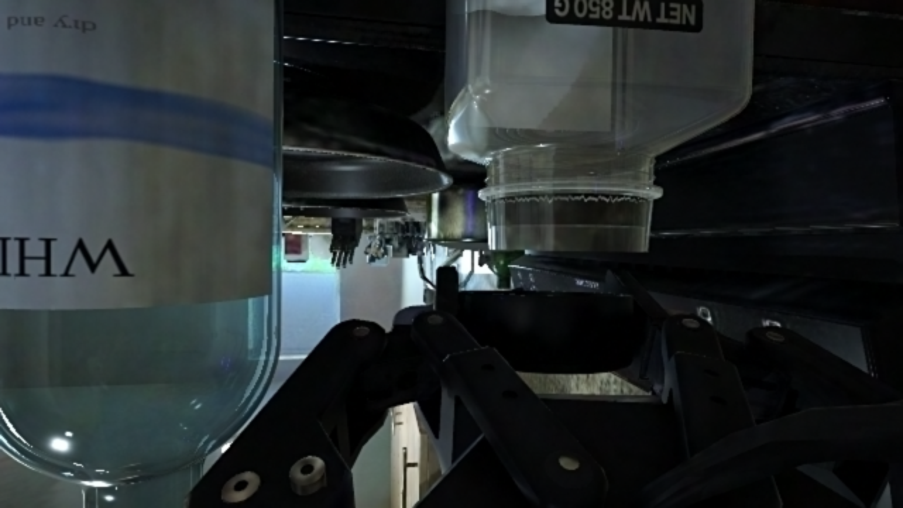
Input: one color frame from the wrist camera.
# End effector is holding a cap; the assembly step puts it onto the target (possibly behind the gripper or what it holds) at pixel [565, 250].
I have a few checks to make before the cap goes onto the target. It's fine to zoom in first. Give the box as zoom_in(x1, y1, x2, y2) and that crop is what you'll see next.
zoom_in(390, 168, 730, 508)
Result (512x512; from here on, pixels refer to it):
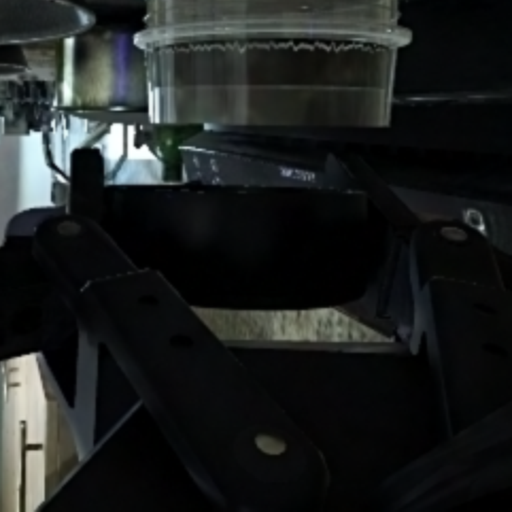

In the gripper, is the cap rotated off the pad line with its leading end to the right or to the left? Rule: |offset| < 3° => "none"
none

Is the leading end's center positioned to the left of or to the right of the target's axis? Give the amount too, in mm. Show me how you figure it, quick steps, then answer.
Leading end at (228, 188), target at (264, 123)
Gap along the axis ≈ 13.8 mm
Pushed straight on, it lands at (229, 123)
Its miss has a component of 34.7 px to the left
Scale that way ≈ 4.84 px/mm
Offset = 34.7 / 4.84 = 7.2 mm
Answer: 7.2 mm left

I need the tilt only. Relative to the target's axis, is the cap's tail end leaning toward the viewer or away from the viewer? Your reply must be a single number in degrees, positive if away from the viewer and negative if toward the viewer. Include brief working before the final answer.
Leading end at (228, 188)
20 mm back along its center line: (227, 283)
If it were straight, that would be at (226, 281)
The difference has a component of 1.6 px toward the viewer
At about 1.11 px/mm, that's 1.6 / 1.11 = 1.4 mm
Its tail end leans asin(1.4 / 20) = 4° that way, so its leading end points away from the viewer
Answer: -4
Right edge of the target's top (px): (388, 126)
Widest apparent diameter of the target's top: 240 px
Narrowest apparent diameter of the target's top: 2 px
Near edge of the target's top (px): (267, 125)
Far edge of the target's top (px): (262, 122)
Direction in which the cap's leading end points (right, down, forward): [0.02, -1.00, 0.05]
